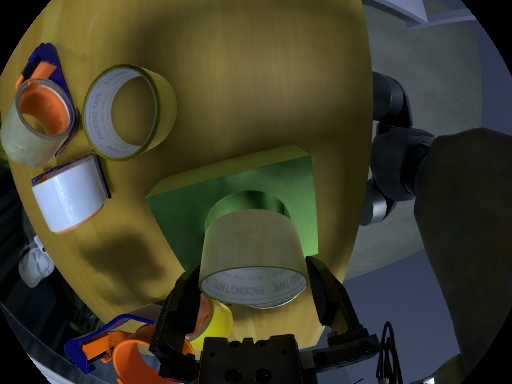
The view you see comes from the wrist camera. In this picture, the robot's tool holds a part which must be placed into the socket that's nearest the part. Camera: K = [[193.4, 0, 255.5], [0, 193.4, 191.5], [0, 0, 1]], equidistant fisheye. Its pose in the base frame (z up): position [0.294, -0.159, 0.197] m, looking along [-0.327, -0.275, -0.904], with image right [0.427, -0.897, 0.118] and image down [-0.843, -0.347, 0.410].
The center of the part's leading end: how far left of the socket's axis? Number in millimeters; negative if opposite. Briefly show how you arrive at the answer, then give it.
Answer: Leading end at (252, 241), socket at (248, 230)
Gap along the axis ≈ 17.5 mm
Pushed straight in, it lands at (250, 229)
Its miss has a component of 1.5 px right
Scale that way ≈ 1.07 px/mm
Offset = 1.5 / 1.07 = 1.4 mm
So: -1.4

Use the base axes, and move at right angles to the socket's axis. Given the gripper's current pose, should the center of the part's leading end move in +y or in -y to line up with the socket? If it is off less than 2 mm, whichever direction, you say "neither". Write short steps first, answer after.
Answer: Move right ≈ -1.4 mm, along [0.52, -0.85, 0.00]
Move away from the camera ≈ 0.7 mm, along [-0.85, -0.52, 0.00]
y: -1.4 × -0.85 + 0.7 × -0.52 = 0.8 mm
So: neither

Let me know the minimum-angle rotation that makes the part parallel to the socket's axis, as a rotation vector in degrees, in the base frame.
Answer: [-3, 16, 0]

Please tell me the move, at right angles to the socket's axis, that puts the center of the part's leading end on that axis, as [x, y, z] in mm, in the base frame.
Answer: [-1.4, 0.8, 0.0]

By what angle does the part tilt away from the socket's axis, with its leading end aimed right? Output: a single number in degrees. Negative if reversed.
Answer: 5

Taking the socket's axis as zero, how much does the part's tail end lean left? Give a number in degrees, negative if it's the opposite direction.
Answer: 5

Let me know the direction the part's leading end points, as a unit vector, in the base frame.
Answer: [0.27, 0.06, -0.96]

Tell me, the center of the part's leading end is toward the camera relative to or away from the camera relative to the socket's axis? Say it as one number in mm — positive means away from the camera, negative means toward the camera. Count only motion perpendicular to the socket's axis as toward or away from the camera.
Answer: -0.7

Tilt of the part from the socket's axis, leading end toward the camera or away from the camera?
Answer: Toward

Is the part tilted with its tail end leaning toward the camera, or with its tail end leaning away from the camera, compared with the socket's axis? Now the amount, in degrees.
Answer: Away, 15 degrees

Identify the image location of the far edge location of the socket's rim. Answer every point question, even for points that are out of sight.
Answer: (253, 261)

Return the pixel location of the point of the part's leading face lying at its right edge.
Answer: (298, 236)

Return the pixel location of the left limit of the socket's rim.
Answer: (205, 236)

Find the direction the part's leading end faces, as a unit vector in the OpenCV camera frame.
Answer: [-0.05, -0.64, 0.76]

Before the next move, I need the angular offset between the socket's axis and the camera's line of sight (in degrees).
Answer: 36 degrees

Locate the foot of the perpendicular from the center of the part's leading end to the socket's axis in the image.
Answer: (250, 242)
